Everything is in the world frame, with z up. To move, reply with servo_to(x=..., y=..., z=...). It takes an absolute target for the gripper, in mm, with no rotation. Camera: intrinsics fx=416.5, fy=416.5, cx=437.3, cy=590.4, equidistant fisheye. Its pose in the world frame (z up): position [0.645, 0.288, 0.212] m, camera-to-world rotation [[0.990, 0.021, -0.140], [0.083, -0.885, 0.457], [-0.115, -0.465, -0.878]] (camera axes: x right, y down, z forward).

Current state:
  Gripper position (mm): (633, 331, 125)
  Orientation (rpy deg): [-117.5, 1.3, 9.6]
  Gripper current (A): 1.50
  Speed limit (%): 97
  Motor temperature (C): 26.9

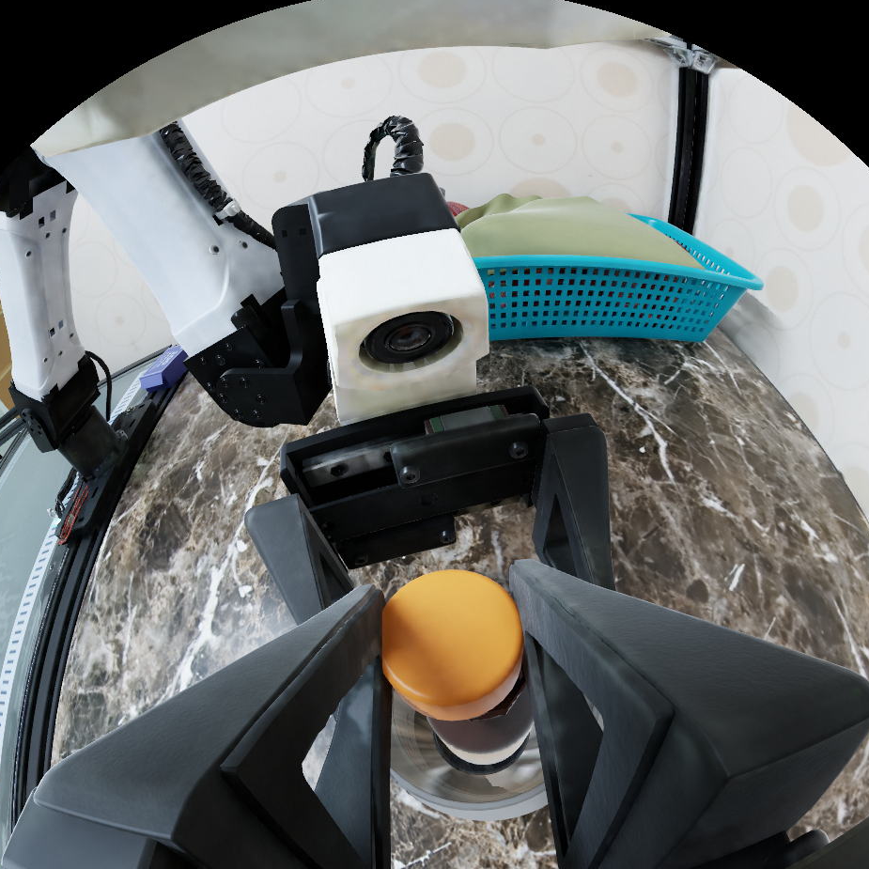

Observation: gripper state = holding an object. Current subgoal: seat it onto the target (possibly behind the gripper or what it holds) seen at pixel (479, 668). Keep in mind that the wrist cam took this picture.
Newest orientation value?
[-117.5, 1.3, 9.6]
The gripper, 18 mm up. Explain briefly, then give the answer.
Now at (633, 331, 125)
Move by (0, 0, 18)
x: 633 + 0 = 633
y: 331 + 0 = 331
z: 125 + 18 = 143
Answer: servo_to(x=633, y=331, z=143)
